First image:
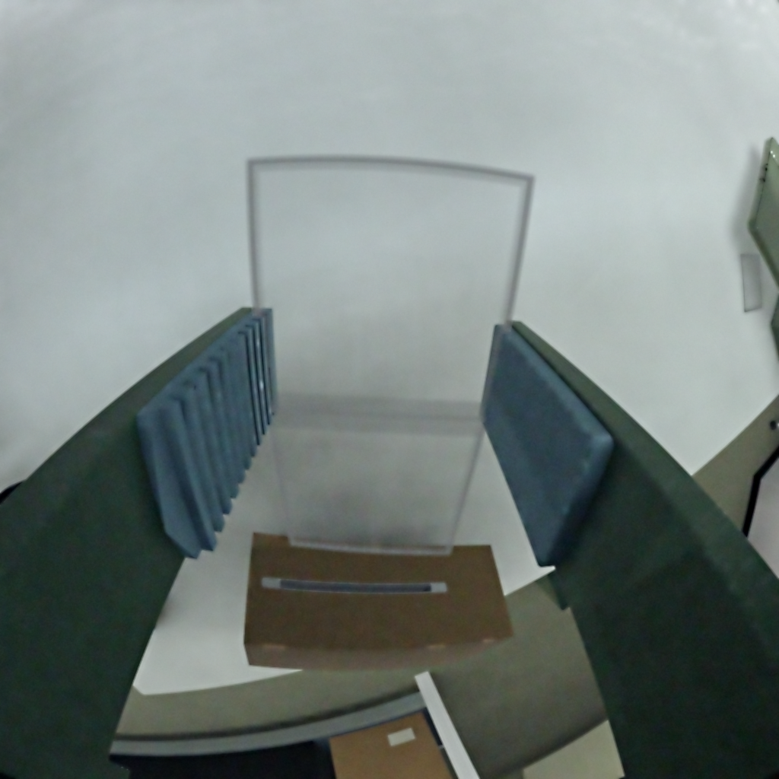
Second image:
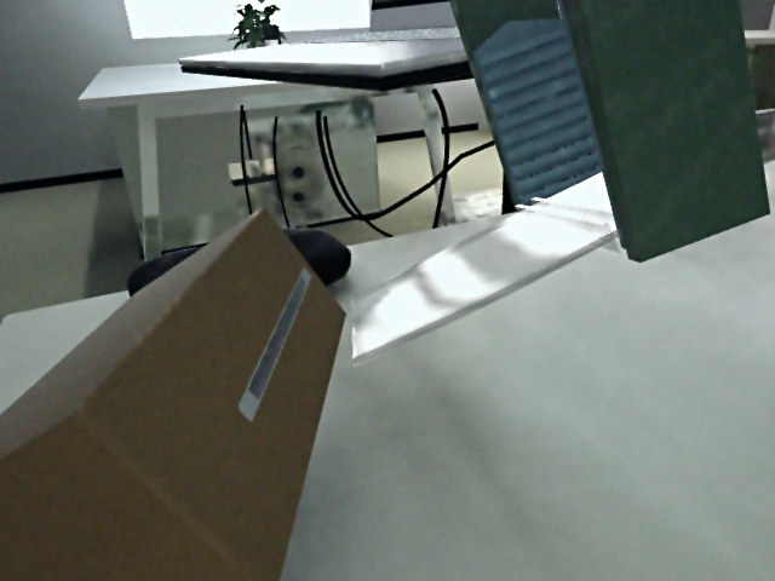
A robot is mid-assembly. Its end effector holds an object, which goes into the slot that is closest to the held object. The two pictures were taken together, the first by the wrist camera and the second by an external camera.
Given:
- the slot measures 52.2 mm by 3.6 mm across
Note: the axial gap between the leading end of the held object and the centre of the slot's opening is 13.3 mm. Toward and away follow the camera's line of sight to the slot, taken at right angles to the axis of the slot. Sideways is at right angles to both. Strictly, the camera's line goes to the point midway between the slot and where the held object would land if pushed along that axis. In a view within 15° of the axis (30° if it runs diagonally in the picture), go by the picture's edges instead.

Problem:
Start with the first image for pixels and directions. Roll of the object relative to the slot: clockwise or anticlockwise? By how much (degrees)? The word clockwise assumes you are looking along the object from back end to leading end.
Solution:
8° clockwise
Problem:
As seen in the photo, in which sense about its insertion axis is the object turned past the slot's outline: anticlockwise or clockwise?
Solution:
clockwise
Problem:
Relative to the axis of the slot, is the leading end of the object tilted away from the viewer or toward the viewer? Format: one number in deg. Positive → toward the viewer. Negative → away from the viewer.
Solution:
+1
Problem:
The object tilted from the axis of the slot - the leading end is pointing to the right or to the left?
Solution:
right
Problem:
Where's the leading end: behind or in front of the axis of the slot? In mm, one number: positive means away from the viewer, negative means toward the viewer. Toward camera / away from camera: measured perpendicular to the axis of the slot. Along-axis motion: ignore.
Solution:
+7.1
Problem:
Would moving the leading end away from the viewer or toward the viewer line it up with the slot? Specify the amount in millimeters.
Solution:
7.1 mm toward
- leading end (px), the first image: [370, 551]
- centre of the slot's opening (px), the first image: [358, 588]
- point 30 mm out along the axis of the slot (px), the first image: [383, 550]
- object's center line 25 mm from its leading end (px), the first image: [372, 500]
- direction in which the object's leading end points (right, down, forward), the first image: [-0.06, 0.85, 0.53]
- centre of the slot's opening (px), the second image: [283, 326]
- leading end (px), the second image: [350, 326]
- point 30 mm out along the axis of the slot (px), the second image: [393, 261]
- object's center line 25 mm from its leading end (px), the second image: [450, 277]
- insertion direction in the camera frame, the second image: [-0.83, 0.48, 0.26]
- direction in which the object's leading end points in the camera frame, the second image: [-0.90, 0.45, 0.02]
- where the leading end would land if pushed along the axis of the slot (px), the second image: [303, 353]
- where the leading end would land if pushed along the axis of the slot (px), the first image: [360, 567]
